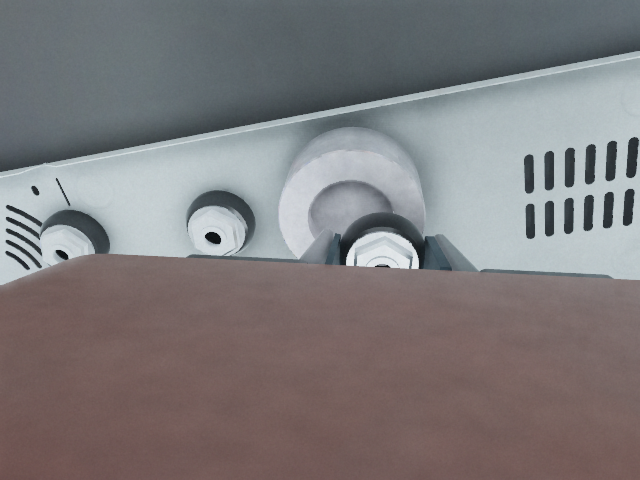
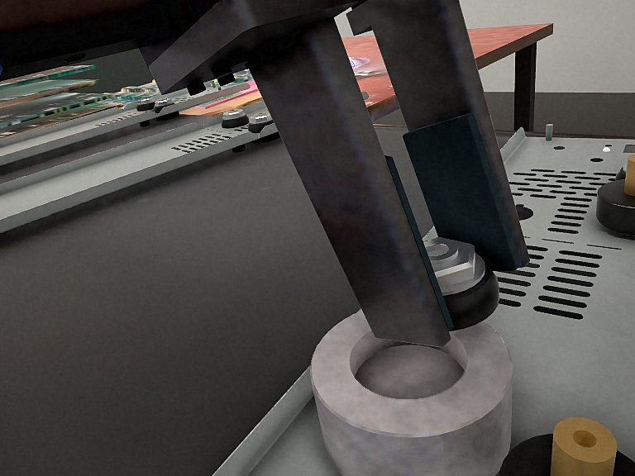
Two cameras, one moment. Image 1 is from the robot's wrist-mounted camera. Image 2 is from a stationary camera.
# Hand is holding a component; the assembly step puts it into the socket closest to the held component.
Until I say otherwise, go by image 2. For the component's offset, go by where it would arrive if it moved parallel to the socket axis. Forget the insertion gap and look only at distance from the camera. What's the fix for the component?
Move it toward the camera.

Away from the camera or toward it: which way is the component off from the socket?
away

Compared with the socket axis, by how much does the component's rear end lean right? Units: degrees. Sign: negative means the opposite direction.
-3

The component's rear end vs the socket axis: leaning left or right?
left
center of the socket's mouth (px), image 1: [350, 220]
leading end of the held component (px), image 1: [382, 251]
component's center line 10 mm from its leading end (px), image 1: [382, 265]
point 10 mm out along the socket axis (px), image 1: [350, 233]
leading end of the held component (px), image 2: [441, 298]
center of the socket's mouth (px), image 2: [407, 356]
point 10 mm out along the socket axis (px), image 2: [404, 327]
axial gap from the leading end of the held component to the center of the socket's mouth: 14.3 mm
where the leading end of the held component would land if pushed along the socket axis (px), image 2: [443, 340]
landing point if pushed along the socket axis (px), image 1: [381, 231]
